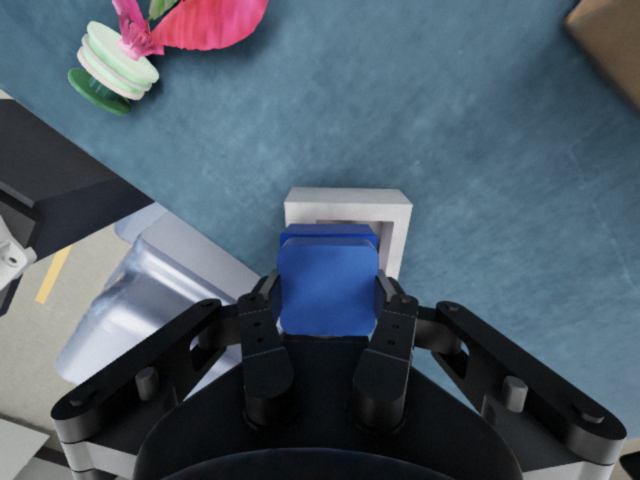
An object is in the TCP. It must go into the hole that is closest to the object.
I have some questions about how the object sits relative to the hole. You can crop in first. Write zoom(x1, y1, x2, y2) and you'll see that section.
zoom(180, 130, 420, 370)
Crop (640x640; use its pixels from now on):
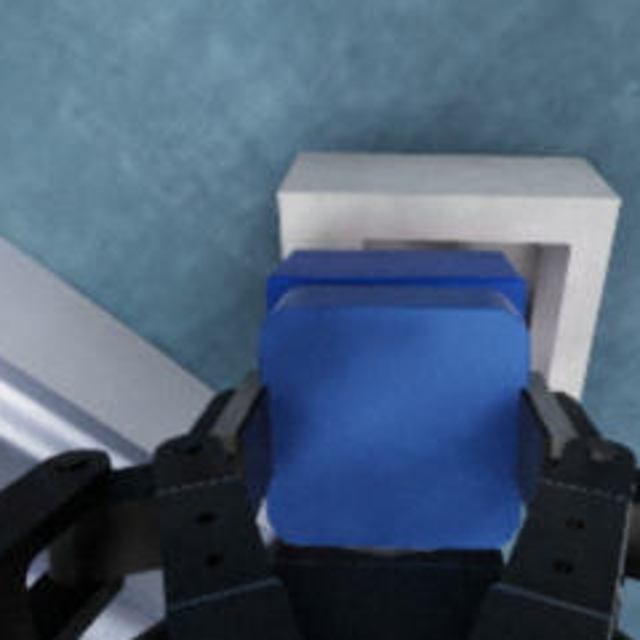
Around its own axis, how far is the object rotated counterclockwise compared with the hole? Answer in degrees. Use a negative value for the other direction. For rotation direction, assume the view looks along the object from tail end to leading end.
1
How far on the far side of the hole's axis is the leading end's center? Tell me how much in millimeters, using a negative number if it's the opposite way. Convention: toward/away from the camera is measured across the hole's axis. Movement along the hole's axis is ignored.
-2.1
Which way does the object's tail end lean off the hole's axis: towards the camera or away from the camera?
towards
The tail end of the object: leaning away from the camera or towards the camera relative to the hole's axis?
towards
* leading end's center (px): [396, 350]
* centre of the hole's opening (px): [455, 332]
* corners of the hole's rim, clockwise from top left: [356, 238], [572, 243], [542, 414], [356, 408]
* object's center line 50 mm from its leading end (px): [393, 420]
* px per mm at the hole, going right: 3.0
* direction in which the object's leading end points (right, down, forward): [0.05, -0.24, 0.97]
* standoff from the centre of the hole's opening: 11.6 mm
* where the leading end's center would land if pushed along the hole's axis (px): [396, 331]
